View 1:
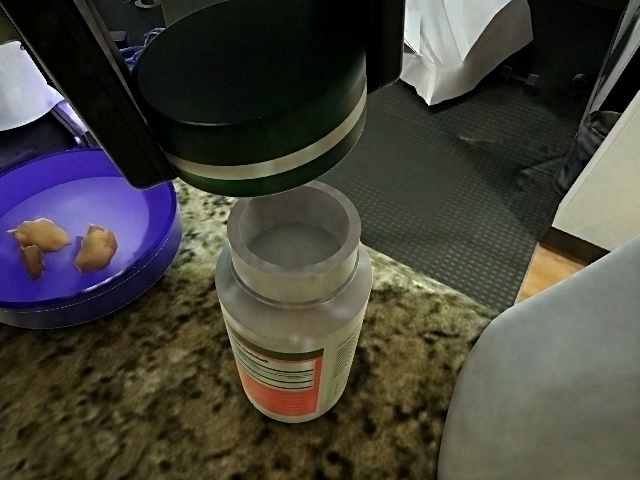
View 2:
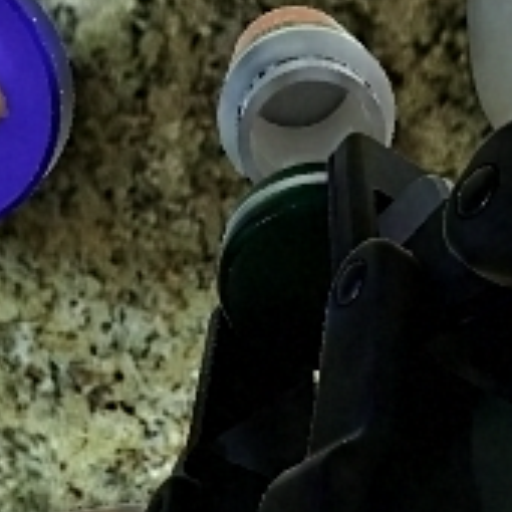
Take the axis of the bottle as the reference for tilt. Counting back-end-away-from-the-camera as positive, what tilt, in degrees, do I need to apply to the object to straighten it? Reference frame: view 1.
6 degrees

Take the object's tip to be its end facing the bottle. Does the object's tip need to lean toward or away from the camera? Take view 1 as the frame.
It needs to lean toward the camera.

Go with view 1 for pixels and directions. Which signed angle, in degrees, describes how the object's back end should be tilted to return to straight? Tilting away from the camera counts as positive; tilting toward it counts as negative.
+6°

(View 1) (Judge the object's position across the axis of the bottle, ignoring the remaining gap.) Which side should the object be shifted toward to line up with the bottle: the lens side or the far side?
the far side

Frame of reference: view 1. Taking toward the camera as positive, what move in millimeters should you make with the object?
-8.4 mm

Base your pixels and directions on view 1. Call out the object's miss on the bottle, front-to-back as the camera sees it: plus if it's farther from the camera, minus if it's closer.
-8.4 mm

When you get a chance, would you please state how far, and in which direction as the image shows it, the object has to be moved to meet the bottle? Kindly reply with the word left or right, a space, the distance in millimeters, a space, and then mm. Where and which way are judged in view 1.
right 6.4 mm

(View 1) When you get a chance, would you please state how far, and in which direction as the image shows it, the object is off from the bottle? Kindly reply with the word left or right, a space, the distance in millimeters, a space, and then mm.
left 6.4 mm

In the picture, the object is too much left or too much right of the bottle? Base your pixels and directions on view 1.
Too much left

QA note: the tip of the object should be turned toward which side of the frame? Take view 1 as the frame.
Left
